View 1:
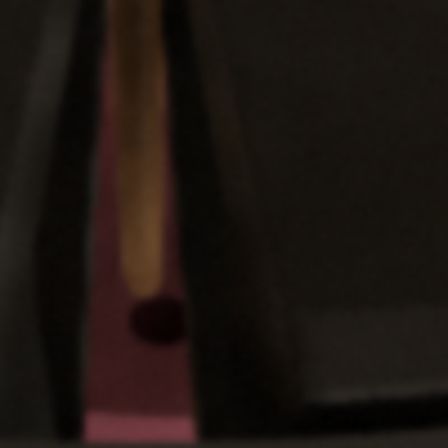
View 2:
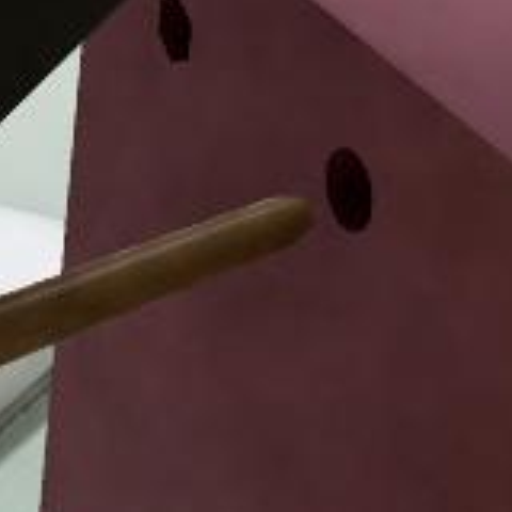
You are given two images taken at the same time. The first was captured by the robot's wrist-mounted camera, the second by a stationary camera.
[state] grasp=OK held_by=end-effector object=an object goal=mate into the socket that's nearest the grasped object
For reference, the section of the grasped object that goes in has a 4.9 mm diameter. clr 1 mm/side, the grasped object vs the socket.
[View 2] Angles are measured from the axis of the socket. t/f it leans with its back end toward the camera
false

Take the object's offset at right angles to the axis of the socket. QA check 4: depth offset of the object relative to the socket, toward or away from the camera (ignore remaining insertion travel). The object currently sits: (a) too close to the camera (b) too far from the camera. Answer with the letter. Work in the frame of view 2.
a

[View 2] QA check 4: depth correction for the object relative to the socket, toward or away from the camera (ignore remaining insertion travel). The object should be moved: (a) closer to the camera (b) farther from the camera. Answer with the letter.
b

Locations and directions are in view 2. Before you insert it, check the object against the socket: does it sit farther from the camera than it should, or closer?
Closer

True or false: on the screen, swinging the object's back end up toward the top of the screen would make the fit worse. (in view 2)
False

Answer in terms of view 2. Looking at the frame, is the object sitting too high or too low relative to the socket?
Too low
